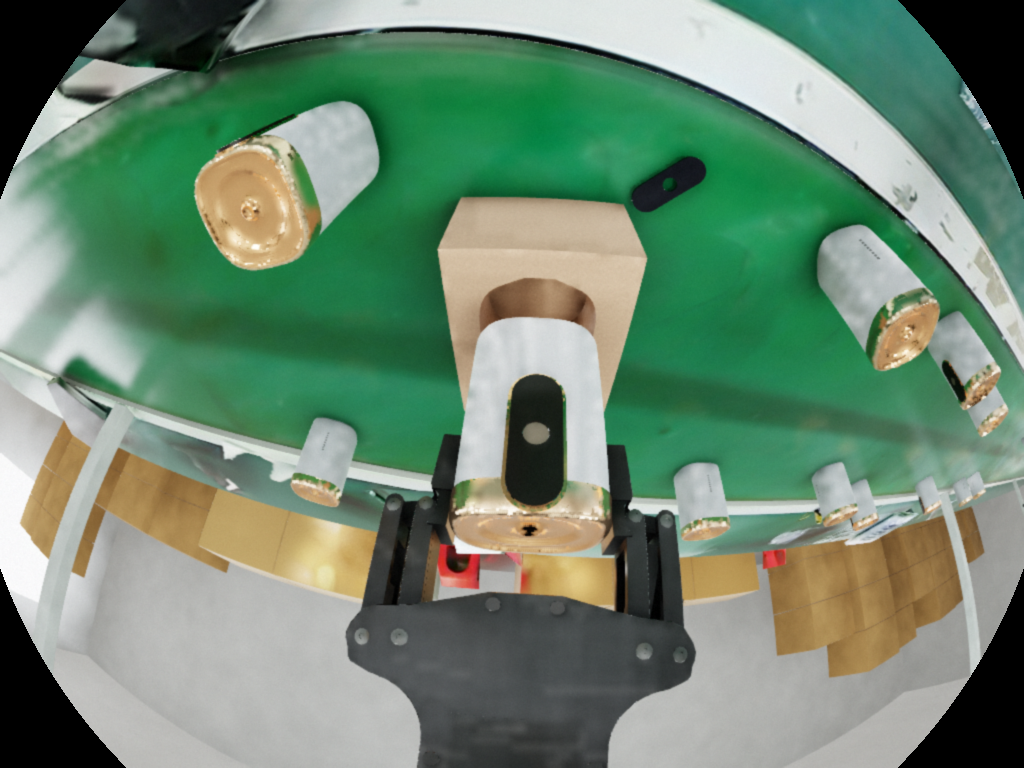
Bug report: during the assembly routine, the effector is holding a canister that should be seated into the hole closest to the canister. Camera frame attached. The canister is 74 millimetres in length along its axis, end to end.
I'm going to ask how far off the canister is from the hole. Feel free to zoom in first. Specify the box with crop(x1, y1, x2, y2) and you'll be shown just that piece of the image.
crop(300, 210, 740, 650)
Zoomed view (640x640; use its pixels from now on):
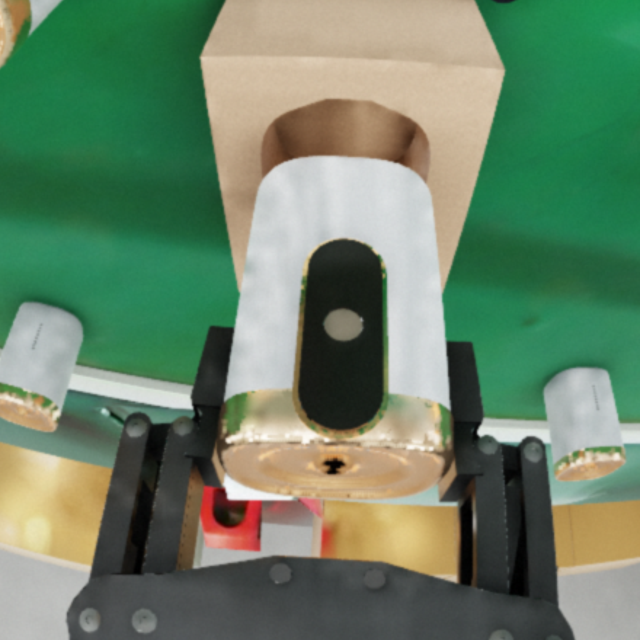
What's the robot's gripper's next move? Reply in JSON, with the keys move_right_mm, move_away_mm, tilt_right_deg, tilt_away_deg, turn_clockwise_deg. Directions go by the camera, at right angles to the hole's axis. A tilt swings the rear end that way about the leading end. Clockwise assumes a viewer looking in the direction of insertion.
{"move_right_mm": 0.1, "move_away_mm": -0.2, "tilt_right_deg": 0, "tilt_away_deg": -2, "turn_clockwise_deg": 0}
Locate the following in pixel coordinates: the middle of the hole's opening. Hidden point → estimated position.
(344, 174)
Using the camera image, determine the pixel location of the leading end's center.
(343, 216)
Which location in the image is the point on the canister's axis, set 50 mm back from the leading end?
(337, 377)
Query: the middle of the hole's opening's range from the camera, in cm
17.0 cm
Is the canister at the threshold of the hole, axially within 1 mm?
no
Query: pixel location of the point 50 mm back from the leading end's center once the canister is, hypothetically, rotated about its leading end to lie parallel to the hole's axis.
(337, 374)
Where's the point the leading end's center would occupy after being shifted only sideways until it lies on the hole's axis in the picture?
(343, 216)
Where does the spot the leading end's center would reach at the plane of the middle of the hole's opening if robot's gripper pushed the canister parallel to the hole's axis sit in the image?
(344, 174)
